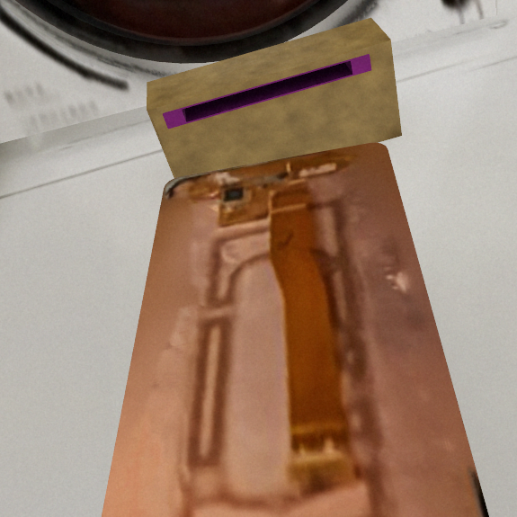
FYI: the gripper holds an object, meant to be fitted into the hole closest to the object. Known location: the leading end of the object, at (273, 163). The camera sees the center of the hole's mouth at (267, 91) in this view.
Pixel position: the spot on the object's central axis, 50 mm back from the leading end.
(277, 273)
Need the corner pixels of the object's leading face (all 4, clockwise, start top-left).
(171, 177), (378, 140), (379, 148), (174, 184)
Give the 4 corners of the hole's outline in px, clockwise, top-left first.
(181, 109), (350, 60), (352, 74), (186, 122)
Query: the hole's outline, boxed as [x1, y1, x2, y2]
[181, 60, 352, 122]
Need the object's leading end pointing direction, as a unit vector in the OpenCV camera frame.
[-0.03, -0.66, 0.75]
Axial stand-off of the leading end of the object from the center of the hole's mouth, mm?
77.7 mm
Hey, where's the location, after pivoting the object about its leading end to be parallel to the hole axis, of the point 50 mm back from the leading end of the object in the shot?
(304, 259)
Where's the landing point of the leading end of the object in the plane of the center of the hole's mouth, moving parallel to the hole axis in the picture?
(244, 71)
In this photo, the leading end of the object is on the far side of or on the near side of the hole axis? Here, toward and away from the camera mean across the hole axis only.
near side
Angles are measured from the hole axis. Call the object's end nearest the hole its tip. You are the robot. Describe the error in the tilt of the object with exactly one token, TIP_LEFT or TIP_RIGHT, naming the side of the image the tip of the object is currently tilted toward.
TIP_RIGHT
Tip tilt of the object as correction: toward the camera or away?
As correction, the tip should be tilted 2° away from the camera.
